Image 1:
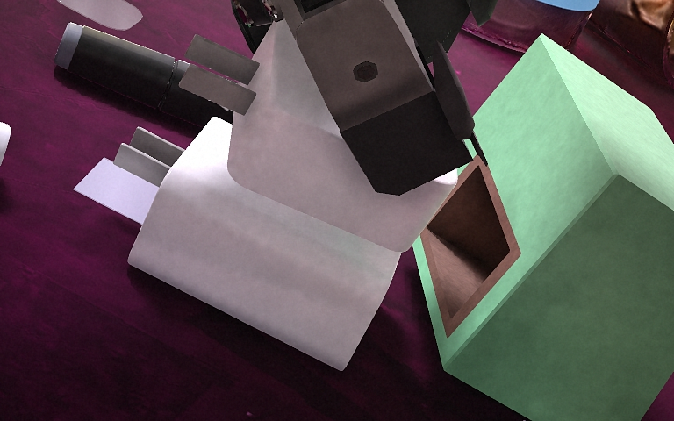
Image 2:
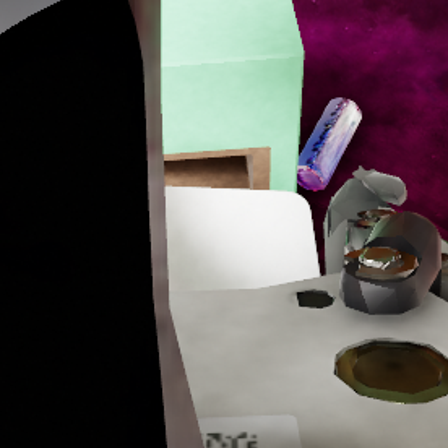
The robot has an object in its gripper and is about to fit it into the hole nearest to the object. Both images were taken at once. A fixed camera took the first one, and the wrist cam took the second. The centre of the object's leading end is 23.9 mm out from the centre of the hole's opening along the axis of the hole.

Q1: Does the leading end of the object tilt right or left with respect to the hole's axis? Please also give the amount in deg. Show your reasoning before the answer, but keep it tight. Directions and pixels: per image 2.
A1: Leading end at [215, 212]
20 mm back along its center line: [219, 280]
If it were straight, that would be at [220, 273]
The difference has a component of 0.9 px left
At about 4.13 px/mm, that's 0.9 / 4.13 = 0.2 mm
Its tail end leans asin(0.2 / 20) = 1° that way, so its leading end points right
So: right, 1°

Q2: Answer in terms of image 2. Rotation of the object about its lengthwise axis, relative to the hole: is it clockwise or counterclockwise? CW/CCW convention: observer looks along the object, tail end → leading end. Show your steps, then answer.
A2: Across its leading end, its midline runs from [137, 209] to [291, 215]
Matched to the hole, that would run from [137, 217] to [293, 207]
So it's rolled about 10° clockwise
So: clockwise

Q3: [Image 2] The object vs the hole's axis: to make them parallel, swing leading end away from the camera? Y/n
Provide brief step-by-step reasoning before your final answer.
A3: If it were straight, the object would be seen about 47° from end-on
It's seen about 56° from end-on
Its tail end leans 56 - 47 = 9° away from the camera, so its leading end points toward the camera
So: yes

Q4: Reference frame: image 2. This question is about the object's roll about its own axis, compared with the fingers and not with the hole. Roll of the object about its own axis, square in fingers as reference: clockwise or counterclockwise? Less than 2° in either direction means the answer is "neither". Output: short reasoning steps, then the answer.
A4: Across its leading end, its midline runs from [137, 209] to [291, 215]
Square in the fingers, that would run from [138, 218] to [293, 206]
So it's rolled about 11° clockwise
So: clockwise

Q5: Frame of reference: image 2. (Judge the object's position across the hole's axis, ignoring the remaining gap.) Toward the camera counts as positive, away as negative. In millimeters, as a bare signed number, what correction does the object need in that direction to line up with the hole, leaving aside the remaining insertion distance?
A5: -14.4
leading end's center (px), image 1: [431, 169]
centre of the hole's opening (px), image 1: [465, 238]
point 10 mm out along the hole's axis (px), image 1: [434, 219]
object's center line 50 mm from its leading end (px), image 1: [240, 83]
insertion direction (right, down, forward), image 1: [0.81, 0.48, 0.34]
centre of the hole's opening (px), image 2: [177, 188]
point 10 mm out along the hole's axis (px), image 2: [177, 213]
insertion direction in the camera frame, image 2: [-0.04, -0.73, 0.68]
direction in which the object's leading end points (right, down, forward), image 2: [-0.03, -0.82, 0.57]
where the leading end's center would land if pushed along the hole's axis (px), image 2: [210, 150]
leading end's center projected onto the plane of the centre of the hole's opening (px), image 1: [508, 218]

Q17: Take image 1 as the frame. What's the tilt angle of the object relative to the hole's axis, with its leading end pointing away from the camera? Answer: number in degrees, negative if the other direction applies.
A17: -4

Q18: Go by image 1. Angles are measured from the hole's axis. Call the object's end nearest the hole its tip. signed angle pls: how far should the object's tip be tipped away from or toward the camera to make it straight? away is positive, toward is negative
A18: +4°

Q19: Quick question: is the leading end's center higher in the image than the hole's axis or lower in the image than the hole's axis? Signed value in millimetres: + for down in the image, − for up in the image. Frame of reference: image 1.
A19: -9.9
